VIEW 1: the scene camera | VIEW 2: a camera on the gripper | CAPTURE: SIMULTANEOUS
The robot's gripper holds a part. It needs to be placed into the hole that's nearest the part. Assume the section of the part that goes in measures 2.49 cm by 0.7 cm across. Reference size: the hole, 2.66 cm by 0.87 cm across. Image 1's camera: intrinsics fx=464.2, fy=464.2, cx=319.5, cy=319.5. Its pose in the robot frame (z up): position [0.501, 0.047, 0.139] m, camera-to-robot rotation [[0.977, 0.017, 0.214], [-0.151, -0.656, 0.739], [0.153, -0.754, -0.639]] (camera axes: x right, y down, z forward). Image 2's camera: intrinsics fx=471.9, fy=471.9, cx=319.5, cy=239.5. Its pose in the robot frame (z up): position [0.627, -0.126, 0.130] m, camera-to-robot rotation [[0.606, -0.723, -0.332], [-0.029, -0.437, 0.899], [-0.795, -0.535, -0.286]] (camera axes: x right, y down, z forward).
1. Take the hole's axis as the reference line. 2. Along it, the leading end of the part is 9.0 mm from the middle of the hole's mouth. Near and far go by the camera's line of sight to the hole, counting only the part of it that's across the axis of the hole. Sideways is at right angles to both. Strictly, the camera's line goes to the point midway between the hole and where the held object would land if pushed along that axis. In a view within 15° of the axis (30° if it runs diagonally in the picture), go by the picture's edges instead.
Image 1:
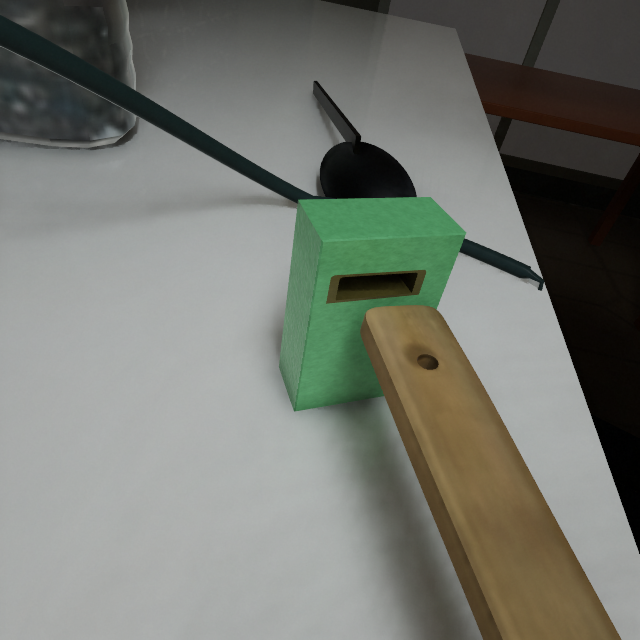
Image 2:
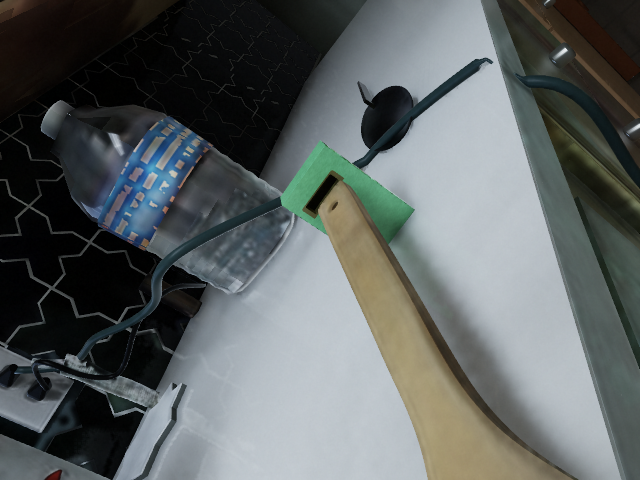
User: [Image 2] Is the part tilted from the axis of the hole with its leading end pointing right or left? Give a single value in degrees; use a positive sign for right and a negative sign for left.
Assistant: -1
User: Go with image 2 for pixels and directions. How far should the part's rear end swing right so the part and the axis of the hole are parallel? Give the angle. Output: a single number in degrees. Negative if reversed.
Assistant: -1
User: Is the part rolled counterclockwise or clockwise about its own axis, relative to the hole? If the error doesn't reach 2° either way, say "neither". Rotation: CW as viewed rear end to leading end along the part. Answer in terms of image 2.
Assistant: neither
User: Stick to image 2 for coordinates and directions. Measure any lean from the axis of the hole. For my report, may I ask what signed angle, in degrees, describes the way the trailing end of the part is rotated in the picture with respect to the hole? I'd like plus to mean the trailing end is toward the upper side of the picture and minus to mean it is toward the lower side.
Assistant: -6°
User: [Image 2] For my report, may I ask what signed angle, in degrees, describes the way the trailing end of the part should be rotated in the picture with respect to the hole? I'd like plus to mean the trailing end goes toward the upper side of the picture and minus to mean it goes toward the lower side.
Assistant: +6°
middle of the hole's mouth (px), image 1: (377, 285)
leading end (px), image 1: (396, 312)
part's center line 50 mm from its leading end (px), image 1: (468, 463)
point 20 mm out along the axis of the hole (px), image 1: (405, 328)
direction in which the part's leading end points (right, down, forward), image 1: [-0.23, -0.71, 0.66]
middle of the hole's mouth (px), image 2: (322, 194)
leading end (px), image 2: (332, 196)
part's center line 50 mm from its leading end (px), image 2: (348, 227)
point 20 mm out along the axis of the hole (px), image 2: (327, 201)
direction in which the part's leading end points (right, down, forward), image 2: [-0.15, -0.41, 0.90]
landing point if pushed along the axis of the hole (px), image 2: (330, 193)
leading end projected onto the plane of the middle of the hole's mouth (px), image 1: (384, 294)
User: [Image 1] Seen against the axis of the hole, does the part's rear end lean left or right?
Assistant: left
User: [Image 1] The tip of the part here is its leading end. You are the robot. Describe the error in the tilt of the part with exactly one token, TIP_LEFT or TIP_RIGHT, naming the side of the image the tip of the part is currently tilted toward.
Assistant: TIP_RIGHT
